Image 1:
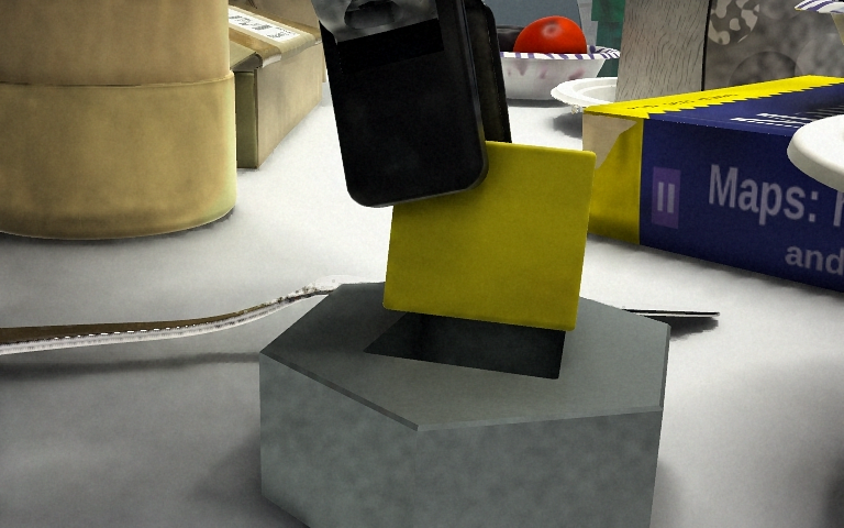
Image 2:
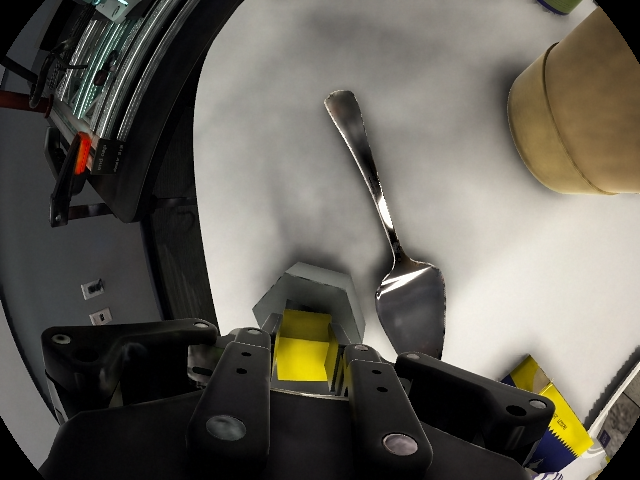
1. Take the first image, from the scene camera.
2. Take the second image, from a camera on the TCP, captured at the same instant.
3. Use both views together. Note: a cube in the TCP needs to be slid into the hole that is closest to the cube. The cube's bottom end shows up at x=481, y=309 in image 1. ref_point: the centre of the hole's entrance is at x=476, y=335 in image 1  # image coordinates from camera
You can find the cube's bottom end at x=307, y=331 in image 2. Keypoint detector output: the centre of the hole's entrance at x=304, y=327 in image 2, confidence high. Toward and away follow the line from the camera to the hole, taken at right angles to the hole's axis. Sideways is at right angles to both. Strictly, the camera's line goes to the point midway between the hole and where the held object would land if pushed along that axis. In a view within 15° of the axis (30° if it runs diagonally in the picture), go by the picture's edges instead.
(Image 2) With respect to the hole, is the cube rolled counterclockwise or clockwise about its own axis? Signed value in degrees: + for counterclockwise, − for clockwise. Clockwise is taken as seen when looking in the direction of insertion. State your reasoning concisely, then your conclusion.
Across its leading end, its midline runs from x=284, y=330 to x=329, y=333
Matched to the hole, that would run from x=284, y=327 to x=329, y=335
So it's rolled about 9° counterclockwise
Answer: 9
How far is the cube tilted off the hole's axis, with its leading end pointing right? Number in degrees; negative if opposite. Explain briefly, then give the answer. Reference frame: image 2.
Leading end at x=307, y=331
20 mm back along its center line: x=304, y=351
If it were straight, that would be at x=296, y=349
The difference has a component of 7.6 px right
At about 1.84 px/mm, that's 7.6 / 1.84 = 4.1 mm
Its tail end leans asin(4.1 / 20) = 12° that way, so its leading end points left
Answer: -12
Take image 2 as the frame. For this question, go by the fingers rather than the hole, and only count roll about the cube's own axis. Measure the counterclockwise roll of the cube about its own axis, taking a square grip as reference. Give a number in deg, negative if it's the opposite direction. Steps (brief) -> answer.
Across its leading end, its midline runs from x=284, y=330 to x=329, y=333
Square in the fingers, that would run from x=284, y=327 to x=329, y=335
So it's rolled about 8° counterclockwise
Answer: 8
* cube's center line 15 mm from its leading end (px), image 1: x=490, y=224
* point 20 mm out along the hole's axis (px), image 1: x=482, y=223
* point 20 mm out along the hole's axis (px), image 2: x=293, y=344
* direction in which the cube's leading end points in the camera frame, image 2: [0.04, -0.22, 0.97]
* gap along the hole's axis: 3.7 mm
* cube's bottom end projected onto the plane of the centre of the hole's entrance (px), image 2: x=308, y=329
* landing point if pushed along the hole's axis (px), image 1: x=480, y=329
